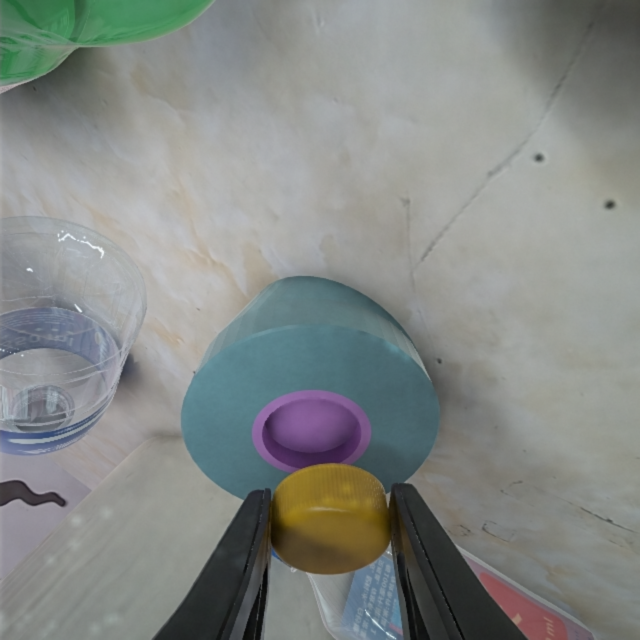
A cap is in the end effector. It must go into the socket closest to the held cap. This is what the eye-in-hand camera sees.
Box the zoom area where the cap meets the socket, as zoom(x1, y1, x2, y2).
zoom(170, 350, 390, 570)
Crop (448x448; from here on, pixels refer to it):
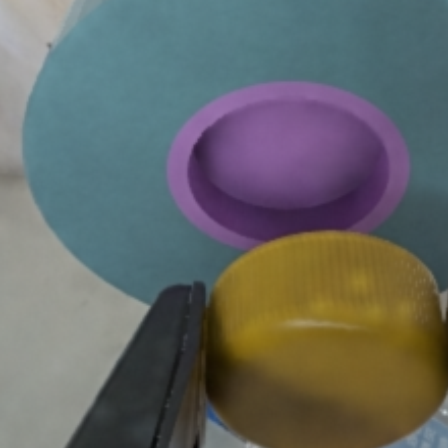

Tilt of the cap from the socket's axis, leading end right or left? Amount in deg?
0 deg

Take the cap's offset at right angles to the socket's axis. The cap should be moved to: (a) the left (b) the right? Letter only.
a

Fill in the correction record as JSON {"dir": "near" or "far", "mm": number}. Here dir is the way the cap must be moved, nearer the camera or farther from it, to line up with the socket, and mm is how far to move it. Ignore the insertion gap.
{"dir": "near", "mm": 2}
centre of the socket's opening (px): (289, 175)
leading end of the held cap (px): (324, 308)
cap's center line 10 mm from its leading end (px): (328, 387)
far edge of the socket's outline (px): (292, 243)
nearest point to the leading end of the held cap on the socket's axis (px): (290, 300)
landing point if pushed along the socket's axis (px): (317, 183)
